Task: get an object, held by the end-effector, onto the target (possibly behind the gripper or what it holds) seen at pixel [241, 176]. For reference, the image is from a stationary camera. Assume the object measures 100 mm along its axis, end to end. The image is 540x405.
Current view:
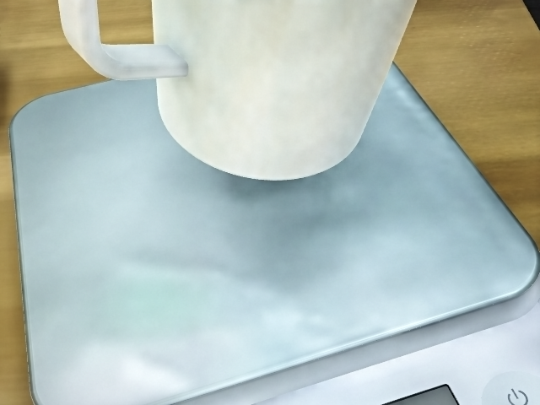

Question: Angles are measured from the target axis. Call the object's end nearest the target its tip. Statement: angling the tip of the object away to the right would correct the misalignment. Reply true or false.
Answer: true

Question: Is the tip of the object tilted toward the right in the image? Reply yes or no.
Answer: no

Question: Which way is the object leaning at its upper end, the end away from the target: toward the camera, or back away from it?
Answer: Toward the camera

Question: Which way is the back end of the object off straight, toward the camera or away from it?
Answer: Toward the camera, by 3°.

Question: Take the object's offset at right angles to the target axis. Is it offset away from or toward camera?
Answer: Away

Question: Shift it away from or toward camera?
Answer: Toward

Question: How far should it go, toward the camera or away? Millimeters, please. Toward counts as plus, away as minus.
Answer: +1.7 mm

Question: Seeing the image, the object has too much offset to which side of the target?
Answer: The right

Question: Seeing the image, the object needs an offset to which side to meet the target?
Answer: The left
